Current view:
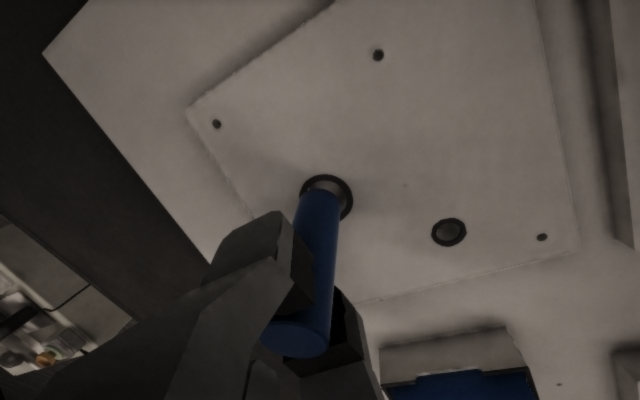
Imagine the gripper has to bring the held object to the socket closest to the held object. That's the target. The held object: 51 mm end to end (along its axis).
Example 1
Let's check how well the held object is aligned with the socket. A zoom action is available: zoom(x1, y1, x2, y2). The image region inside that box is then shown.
zoom(190, 140, 400, 350)
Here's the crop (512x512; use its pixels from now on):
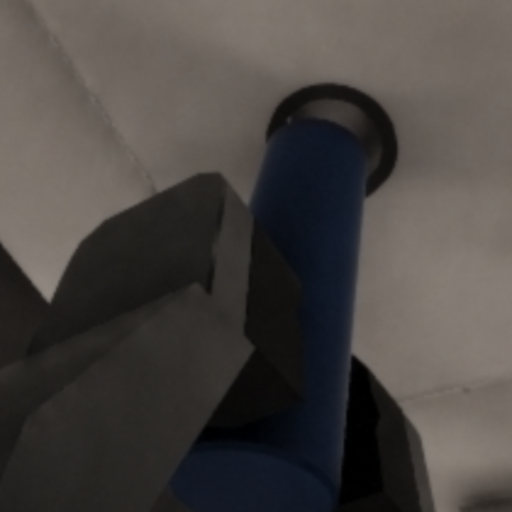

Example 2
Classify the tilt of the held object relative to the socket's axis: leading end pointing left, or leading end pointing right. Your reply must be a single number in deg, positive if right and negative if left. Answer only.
-6

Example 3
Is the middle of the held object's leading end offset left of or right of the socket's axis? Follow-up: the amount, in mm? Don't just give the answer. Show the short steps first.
Leading end at (316, 159), socket at (330, 146)
Gap along the axis ≈ 5.4 mm
Pushed straight in, it lands at (321, 144)
Its miss has a component of 9.1 px left
Scale that way ≈ 6.1 px/mm
Offset = 9.1 / 6.1 = 1.5 mm
Answer: left, 1.5 mm

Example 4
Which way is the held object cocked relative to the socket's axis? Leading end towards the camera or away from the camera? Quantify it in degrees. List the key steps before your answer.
If it were straight, the held object would be seen about 28° from end-on
It's seen about 37° from end-on
Its rear end leans 37 - 28 = 9° away from the camera, so its leading end points towards the camera
Answer: towards, 9°

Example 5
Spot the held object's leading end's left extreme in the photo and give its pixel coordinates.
(266, 144)

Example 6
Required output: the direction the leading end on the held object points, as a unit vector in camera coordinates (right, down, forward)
[0.12, -0.58, 0.81]
